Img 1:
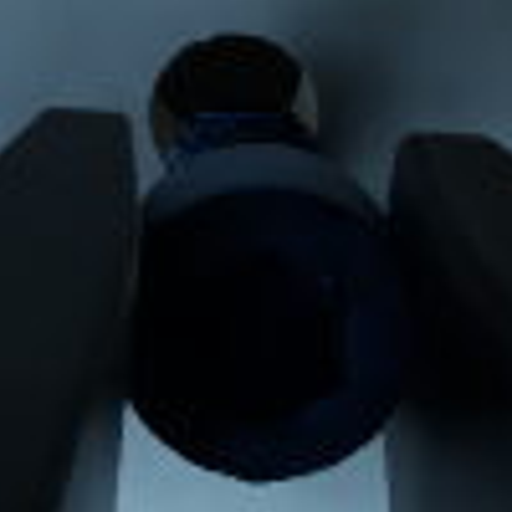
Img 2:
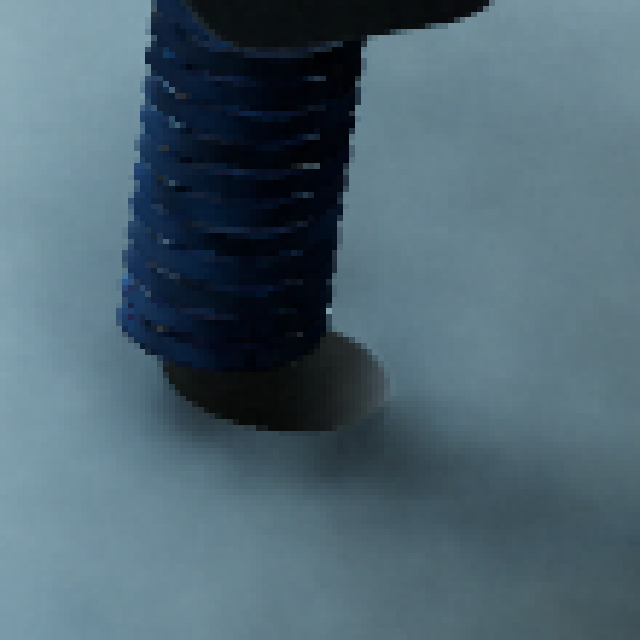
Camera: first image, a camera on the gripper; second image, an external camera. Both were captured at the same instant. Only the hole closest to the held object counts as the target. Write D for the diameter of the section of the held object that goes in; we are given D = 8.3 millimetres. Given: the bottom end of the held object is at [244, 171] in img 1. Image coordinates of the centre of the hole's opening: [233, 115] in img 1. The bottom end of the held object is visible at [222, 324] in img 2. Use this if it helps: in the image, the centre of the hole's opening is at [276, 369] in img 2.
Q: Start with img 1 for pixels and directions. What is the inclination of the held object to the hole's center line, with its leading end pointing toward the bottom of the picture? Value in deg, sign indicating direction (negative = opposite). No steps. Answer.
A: -1

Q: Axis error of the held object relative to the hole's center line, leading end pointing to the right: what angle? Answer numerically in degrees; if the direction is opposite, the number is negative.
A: 0

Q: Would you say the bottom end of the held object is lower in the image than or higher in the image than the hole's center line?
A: Lower

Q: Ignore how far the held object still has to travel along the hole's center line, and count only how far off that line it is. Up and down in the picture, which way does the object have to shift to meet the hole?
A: Up
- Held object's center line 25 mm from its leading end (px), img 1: [261, 313]
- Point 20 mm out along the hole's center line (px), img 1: [245, 207]
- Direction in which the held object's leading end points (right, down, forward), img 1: [0.04, -0.08, 1.00]
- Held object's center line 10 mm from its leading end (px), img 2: [249, 102]
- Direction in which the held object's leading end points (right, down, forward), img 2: [-0.18, 0.83, 0.53]
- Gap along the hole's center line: 2 mm
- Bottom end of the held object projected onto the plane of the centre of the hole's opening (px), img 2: [216, 373]
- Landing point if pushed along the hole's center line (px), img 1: [243, 161]

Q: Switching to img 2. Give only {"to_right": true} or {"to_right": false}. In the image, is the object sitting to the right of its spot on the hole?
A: {"to_right": false}

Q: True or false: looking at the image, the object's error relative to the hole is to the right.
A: False
